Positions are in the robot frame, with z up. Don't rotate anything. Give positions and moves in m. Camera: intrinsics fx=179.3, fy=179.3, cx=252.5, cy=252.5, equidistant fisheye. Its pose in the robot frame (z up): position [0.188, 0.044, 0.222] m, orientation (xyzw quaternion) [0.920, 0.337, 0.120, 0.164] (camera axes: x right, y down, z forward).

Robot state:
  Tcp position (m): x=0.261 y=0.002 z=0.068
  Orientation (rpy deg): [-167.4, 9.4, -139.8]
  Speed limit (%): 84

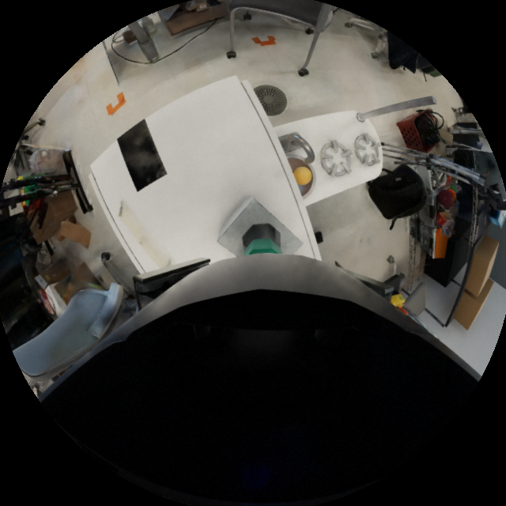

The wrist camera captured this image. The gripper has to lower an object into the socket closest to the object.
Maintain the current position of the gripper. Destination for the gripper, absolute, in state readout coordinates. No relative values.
x=0.261 y=0.002 z=0.068

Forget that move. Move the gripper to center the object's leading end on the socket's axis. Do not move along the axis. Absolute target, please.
x=0.252 y=0.012 z=0.068
